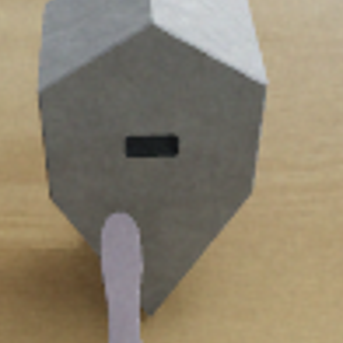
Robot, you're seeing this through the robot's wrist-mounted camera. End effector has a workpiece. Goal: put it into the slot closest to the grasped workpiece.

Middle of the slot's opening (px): (152, 146)
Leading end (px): (118, 213)
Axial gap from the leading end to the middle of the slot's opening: 28.8 mm
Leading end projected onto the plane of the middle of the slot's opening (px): (116, 131)
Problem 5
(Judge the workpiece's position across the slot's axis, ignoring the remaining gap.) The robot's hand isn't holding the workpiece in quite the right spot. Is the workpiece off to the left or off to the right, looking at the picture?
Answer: It's off to the left.
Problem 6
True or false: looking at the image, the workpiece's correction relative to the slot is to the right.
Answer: True
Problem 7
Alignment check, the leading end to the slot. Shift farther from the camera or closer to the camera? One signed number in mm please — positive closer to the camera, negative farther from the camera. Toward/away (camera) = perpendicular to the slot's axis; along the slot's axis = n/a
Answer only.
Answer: -4.4
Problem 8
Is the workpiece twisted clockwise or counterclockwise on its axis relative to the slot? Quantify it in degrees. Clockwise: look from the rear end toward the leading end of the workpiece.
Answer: Can't tell exactly from this view: somewhere between 8° clockwise and 20° counterclockwise. A closer look or another angle would help.
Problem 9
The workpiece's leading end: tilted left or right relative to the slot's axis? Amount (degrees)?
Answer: 1° left
